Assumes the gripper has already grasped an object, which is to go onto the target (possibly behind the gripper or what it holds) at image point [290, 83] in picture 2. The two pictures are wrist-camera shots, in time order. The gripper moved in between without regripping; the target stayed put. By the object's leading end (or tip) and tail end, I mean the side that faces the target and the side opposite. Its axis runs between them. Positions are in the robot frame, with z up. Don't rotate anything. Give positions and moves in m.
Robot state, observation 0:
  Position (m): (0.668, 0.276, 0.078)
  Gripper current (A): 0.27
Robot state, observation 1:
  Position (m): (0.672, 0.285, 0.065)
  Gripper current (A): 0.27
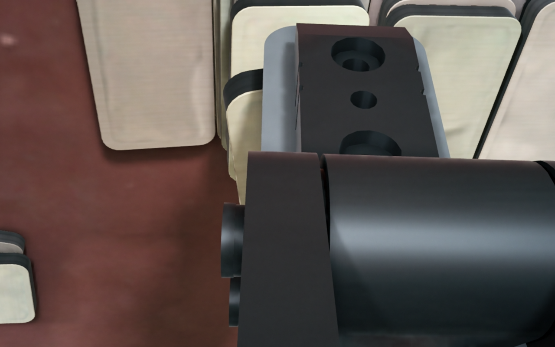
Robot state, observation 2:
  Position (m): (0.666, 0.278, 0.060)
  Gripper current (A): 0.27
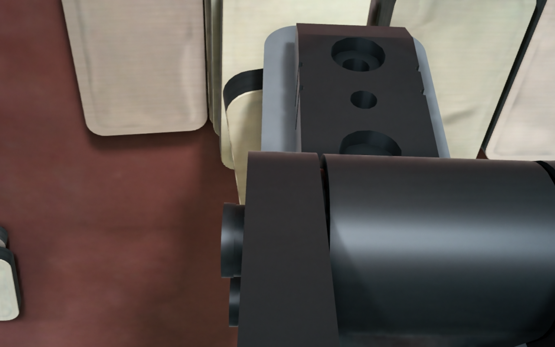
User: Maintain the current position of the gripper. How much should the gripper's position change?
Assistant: (0.000, 0.000, 0.000)
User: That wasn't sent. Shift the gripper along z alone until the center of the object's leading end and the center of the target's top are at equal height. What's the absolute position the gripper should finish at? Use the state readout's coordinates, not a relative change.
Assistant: (0.666, 0.278, 0.031)
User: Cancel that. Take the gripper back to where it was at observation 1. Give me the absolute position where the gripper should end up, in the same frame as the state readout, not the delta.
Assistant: (0.672, 0.285, 0.065)
